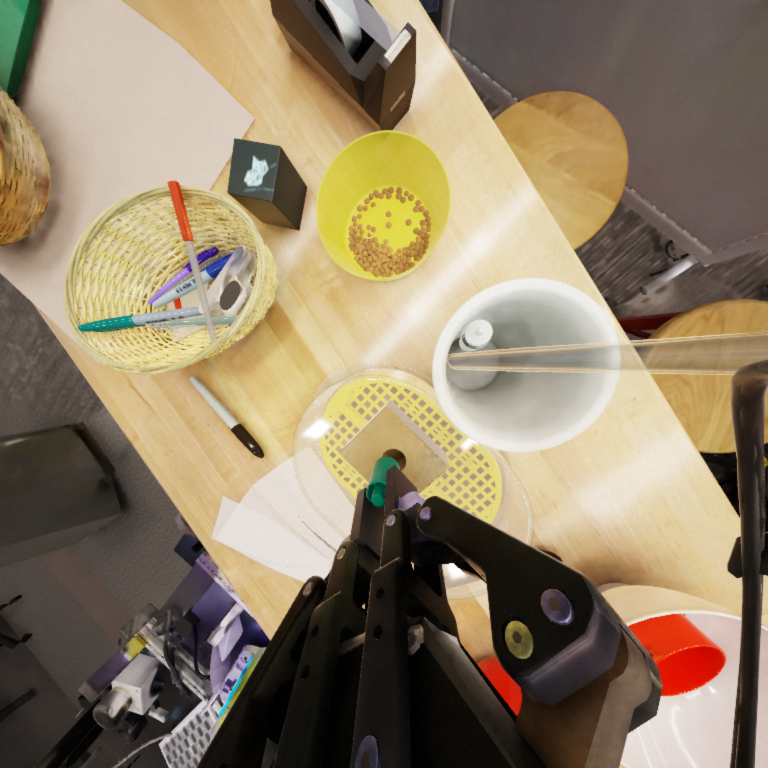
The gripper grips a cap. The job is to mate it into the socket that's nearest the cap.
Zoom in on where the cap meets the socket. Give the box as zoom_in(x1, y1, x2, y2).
zoom_in(340, 420, 450, 530)
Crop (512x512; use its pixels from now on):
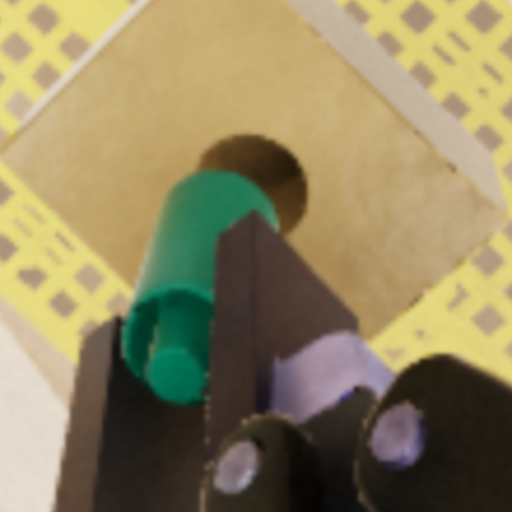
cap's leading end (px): [218, 228]
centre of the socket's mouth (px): [249, 190]
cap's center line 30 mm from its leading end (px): [185, 347]
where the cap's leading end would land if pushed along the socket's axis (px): [230, 182]

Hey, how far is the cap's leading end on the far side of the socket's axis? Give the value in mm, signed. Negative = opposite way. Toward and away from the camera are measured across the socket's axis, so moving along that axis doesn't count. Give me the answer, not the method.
-0.4

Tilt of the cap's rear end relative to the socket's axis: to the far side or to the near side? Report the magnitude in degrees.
0°

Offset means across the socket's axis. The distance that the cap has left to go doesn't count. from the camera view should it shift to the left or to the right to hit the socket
to the right

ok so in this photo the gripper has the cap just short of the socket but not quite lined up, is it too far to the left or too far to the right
too far to the left
